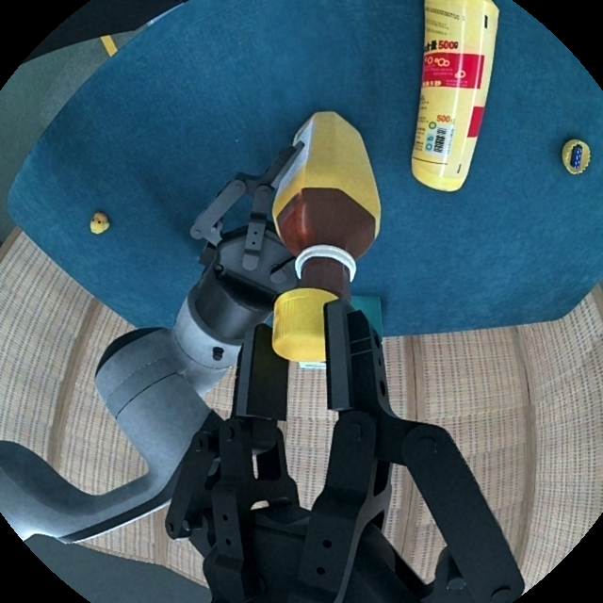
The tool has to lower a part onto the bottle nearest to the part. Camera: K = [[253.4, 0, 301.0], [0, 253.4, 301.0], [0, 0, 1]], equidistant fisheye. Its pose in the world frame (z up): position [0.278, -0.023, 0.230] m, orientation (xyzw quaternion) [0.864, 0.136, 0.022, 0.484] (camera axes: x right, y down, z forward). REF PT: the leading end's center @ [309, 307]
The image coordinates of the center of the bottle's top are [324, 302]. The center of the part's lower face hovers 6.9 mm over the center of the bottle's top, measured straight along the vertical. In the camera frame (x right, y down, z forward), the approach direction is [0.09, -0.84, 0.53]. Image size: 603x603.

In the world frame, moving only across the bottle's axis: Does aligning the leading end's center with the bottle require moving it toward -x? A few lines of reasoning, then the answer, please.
Move to the right ≈ 6.2 mm, along [0.96, 0.27, 0.00]
Move further from the camera ≈ 5.5 mm, along [0.27, -0.96, 0.00]
x: 6.2 × 0.96 + 5.5 × 0.27 = 7.4 mm
Final answer: No
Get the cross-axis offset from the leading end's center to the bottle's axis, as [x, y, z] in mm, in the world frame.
[7.5, -3.6, 0.0]
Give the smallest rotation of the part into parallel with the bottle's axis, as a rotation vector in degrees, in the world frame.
[3, -4, 0]
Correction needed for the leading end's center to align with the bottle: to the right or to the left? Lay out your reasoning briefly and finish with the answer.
Leading end at [309, 307], bottle at [324, 302]
Gap along the axis ≈ 6.9 mm
Pushed straight on, it lands at [310, 294]
Its miss has a component of 13.8 px to the left
Scale that way ≈ 2.23 px/mm
Offset = 13.8 / 2.23 = 6.2 mm
Final answer: Right
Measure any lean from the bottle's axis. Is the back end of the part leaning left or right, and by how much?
Right, 5°
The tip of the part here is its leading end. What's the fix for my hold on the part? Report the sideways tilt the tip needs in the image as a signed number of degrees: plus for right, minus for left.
5°
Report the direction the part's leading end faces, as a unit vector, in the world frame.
[-0.08, -0.05, -1.00]
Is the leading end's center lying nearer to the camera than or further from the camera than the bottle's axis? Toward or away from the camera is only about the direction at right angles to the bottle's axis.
Nearer
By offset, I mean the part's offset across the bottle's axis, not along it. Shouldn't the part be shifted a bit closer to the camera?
No
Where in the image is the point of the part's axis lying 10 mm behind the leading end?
[309, 328]
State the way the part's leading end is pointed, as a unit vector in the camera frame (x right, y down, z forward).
[0.01, -0.83, 0.56]
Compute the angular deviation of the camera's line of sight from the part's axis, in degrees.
58
